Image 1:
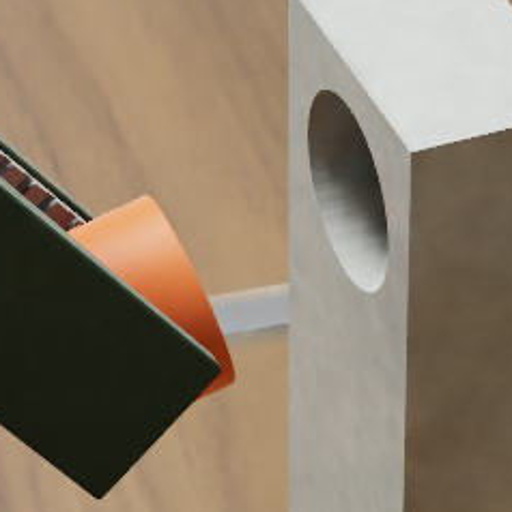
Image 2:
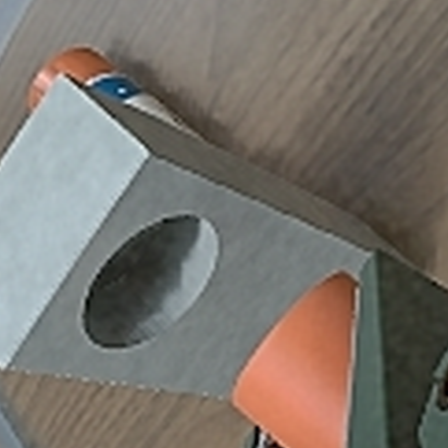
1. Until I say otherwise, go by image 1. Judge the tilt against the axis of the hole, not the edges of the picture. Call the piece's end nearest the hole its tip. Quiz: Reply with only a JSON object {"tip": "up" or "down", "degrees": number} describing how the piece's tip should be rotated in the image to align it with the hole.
{"tip": "down", "degrees": 11}
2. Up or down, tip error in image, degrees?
Up 11°
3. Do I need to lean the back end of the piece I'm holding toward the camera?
Yes.
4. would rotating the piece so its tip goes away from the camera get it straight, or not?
yes
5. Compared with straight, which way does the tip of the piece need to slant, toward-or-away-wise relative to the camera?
Away from the camera
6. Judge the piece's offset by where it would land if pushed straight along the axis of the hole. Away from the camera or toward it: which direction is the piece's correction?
Away from the camera.
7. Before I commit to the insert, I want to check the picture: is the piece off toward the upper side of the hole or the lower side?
It's off toward the lower side in the picture.
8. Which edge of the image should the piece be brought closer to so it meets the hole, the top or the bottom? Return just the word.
top
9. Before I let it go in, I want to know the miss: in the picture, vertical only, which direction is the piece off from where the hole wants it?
Down
